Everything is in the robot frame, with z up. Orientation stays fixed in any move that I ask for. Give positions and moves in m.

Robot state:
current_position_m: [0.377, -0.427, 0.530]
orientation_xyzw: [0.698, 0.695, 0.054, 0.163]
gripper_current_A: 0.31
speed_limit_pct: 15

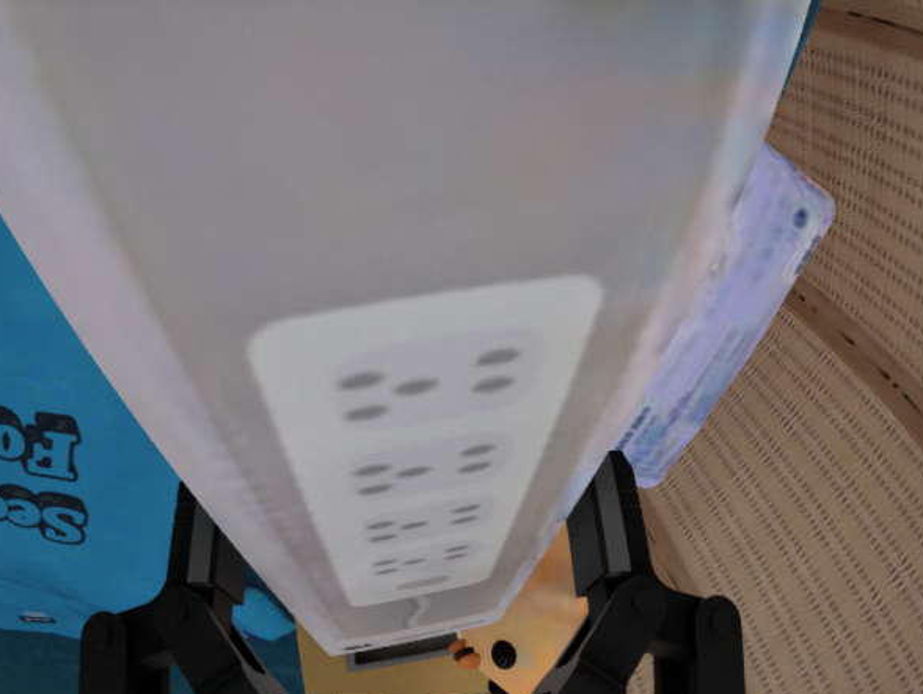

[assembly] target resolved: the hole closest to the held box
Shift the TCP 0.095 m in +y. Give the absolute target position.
[0.377, -0.332, 0.530]
